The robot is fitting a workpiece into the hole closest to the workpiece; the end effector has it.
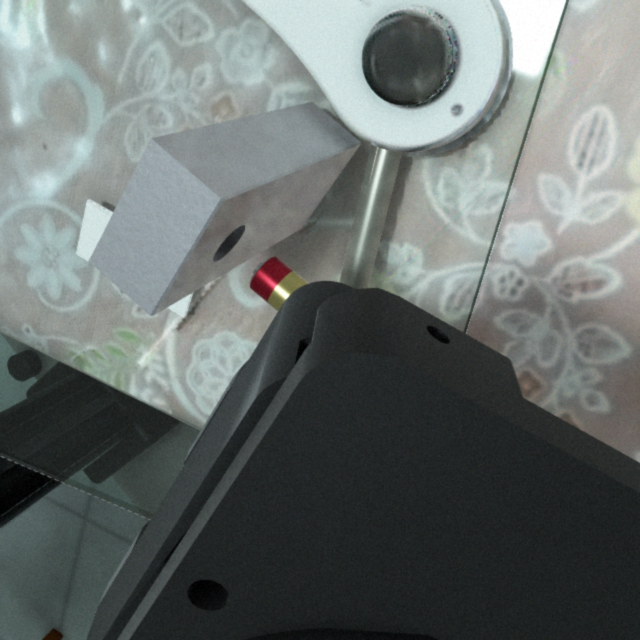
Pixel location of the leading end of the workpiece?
[257, 267]

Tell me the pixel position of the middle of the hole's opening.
[229, 243]

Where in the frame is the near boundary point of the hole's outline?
[224, 239]

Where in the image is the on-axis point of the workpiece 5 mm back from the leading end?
[272, 280]

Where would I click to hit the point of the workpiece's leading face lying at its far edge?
[261, 270]

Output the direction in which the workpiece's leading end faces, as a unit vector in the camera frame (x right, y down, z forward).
[-0.76, -0.63, 0.14]

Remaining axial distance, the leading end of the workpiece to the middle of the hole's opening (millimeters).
8.2 mm

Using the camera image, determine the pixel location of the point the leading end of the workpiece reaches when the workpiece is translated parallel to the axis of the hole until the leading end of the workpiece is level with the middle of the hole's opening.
[233, 246]

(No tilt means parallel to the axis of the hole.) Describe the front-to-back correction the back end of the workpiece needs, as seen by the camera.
Leaning away from the camera

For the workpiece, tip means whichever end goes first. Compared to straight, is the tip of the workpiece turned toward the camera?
No

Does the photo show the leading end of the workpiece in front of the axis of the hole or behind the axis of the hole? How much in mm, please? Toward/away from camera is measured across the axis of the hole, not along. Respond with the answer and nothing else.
5.2 mm behind

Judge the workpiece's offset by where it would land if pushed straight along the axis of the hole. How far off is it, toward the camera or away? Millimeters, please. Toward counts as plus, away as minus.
-5.2 mm

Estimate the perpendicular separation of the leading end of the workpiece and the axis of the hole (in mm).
5.2
